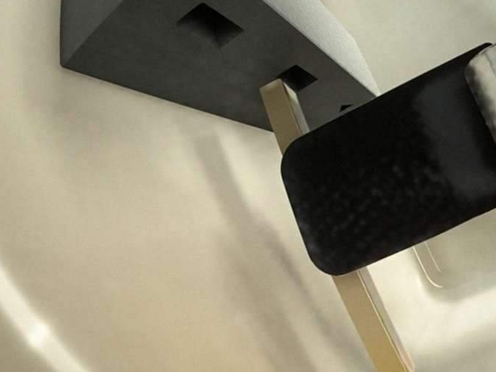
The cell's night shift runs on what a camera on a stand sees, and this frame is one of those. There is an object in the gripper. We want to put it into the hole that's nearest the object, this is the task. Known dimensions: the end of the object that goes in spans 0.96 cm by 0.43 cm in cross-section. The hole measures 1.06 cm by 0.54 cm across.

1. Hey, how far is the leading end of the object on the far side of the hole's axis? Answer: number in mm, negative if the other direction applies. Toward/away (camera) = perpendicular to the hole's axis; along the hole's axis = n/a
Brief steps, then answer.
Leading end at (277, 89), hole at (296, 78)
Gap along the axis ≈ 3.0 mm
Pushed straight in, it lands at (273, 76)
Its miss has a component of 11.4 px to the near side
Scale that way ≈ 2.35 px/mm
Offset = 11.4 / 2.35 = 4.9 mm
Answer: -4.9

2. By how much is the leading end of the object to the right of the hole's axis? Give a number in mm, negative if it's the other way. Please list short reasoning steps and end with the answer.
Leading end at (277, 89), hole at (296, 78)
Gap along the axis ≈ 3.0 mm
Pushed straight in, it lands at (273, 76)
Its miss has a component of 21.4 px left
Scale that way ≈ 5.1 px/mm
Offset = 21.4 / 5.1 = 4.2 mm
Answer: -4.2

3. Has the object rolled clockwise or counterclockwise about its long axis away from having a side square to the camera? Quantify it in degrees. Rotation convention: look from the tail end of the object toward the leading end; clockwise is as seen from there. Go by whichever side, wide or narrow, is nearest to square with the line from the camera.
Counterclockwise, 12°

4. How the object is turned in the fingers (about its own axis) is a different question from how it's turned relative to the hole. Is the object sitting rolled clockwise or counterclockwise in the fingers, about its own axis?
Clockwise

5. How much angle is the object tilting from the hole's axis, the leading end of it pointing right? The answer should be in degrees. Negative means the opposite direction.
1

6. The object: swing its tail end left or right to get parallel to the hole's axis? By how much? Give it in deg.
Right, 1°

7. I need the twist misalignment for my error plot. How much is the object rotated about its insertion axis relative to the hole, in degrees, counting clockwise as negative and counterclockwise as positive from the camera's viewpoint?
-11°
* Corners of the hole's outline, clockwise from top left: (273, 78), (295, 64), (318, 79), (297, 91)
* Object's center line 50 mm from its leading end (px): (387, 347)
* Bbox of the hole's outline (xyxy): [273, 64, 318, 91]
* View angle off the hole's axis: 63°
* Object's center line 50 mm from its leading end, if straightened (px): (393, 345)
